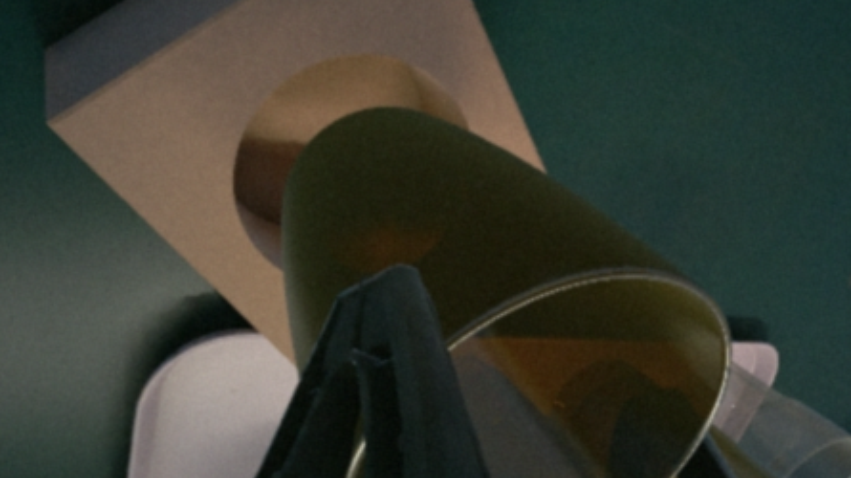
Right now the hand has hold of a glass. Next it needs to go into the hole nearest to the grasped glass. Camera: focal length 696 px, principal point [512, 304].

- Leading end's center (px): [380, 197]
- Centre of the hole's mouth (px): [363, 181]
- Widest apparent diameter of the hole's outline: 248 px
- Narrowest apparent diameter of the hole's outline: 224 px
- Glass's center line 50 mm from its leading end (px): [449, 299]
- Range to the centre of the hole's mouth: 19.9 cm
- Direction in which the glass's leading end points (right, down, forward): [-0.44, -0.56, 0.70]
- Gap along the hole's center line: 6.7 mm
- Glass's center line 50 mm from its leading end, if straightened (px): [458, 287]
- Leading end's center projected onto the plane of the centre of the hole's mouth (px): [372, 187]
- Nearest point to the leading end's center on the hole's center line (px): [371, 190]
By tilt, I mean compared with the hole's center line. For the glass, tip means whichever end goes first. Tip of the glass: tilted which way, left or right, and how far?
3° to the right
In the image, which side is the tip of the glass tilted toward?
Right
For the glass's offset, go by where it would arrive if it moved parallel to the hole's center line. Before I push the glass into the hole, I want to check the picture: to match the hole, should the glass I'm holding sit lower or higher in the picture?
higher
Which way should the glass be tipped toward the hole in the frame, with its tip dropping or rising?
dropping
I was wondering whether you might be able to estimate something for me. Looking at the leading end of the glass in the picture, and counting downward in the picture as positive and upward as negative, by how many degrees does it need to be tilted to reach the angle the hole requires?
+3°
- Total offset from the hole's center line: 3.3 mm
